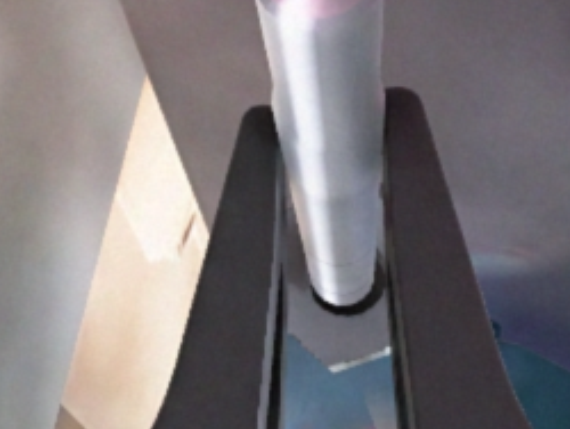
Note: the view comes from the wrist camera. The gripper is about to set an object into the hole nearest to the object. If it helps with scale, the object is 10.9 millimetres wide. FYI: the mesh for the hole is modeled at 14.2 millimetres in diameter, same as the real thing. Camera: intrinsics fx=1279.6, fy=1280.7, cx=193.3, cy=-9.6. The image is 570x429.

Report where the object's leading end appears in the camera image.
[341, 273]

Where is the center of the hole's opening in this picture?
[345, 273]

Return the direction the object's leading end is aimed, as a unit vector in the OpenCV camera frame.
[0.12, 0.36, 0.92]

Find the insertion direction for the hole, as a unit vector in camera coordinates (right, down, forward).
[0.14, 0.30, 0.94]

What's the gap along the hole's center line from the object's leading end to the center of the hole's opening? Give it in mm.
Unclear when looking along the axis: roughly 0 to 12 mm. A side view would settle it.

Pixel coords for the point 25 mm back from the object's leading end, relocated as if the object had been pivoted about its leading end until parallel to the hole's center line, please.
[337, 258]

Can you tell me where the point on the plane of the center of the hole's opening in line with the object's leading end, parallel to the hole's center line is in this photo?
[342, 274]

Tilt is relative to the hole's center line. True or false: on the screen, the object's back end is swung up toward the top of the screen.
True
